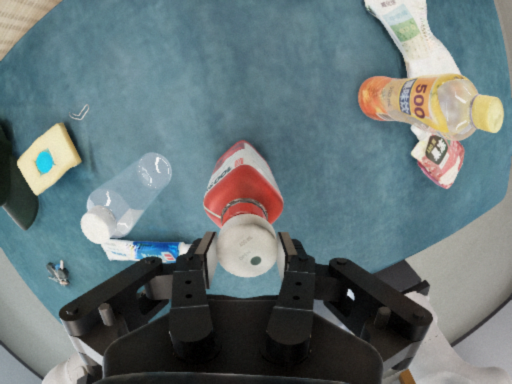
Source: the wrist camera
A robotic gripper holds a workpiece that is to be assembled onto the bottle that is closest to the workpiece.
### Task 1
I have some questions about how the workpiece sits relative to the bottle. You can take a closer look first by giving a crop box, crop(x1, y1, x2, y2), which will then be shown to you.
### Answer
crop(200, 180, 300, 280)
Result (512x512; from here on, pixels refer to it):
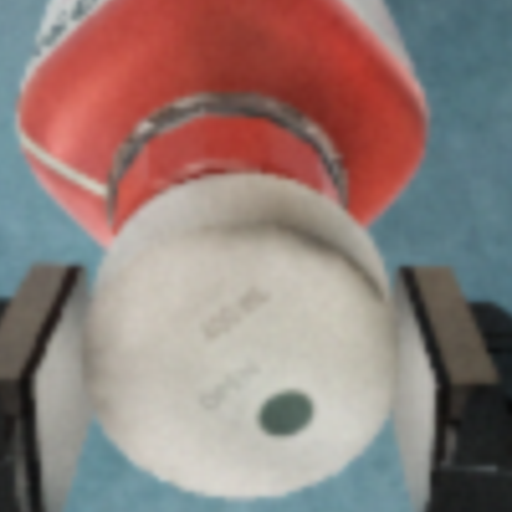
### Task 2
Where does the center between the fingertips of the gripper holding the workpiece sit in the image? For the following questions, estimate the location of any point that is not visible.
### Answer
[240, 352]
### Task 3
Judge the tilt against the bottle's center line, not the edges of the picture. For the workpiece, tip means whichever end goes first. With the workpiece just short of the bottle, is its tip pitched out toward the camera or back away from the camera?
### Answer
Back away from the camera
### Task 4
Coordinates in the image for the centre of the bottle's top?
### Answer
[228, 264]
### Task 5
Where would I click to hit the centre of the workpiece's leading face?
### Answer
[242, 309]
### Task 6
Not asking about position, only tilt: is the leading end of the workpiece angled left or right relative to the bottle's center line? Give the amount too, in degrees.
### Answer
right, 3 degrees
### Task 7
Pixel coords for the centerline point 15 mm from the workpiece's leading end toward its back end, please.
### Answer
[240, 362]
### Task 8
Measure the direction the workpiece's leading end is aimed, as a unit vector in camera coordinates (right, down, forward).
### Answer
[-0.01, -0.26, 0.97]
